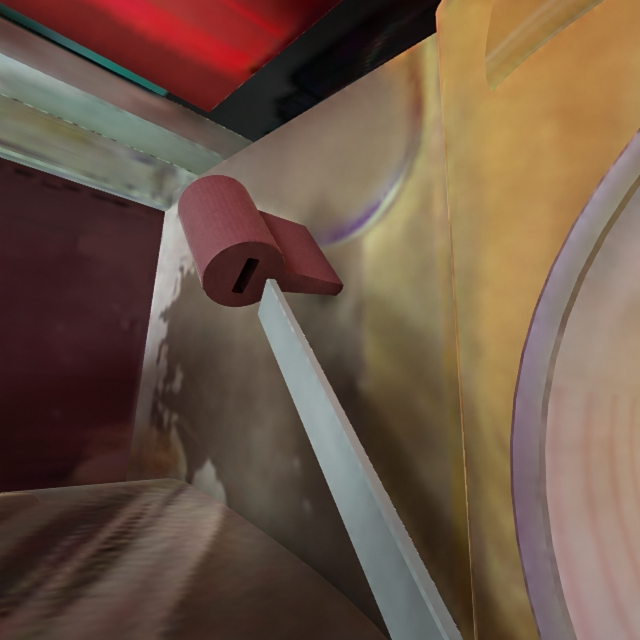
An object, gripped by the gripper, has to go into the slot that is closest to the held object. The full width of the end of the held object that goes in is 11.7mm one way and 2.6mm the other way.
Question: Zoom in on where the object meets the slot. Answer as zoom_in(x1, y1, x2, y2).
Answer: zoom_in(130, 200, 370, 440)
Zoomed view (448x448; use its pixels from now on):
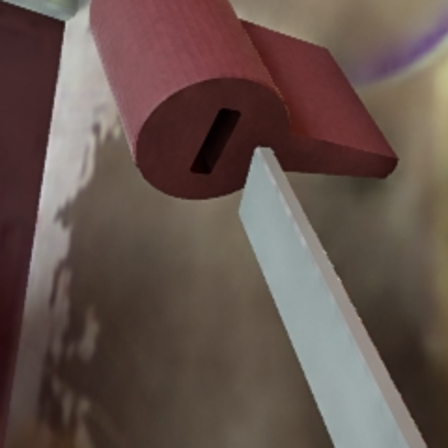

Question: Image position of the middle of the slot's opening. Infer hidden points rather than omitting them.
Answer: [215, 142]

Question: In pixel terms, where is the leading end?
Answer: [254, 180]

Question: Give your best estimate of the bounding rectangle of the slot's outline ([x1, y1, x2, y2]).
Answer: [188, 107, 242, 175]

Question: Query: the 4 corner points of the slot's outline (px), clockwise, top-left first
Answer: [220, 107], [242, 111], [210, 175], [188, 172]

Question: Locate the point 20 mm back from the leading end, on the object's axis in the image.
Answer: [293, 264]

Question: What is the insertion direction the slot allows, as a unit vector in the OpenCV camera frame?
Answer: [-0.39, -0.70, 0.60]

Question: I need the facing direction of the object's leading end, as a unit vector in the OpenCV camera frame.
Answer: [-0.34, -0.57, 0.75]

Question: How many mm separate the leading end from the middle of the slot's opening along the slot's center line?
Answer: 11 mm

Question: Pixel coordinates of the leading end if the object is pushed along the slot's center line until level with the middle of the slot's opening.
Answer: [232, 134]

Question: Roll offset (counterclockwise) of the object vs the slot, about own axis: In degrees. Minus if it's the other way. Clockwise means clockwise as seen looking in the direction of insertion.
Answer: 9

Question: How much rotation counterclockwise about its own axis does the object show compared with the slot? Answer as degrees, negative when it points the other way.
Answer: 9

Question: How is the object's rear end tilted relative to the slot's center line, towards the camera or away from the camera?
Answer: Towards

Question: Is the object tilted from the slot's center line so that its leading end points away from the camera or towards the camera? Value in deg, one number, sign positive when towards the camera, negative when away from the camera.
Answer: -11

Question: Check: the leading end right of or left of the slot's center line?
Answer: Right

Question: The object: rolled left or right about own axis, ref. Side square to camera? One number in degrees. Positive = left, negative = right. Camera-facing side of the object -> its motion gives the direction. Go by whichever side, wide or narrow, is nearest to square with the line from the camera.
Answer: -34
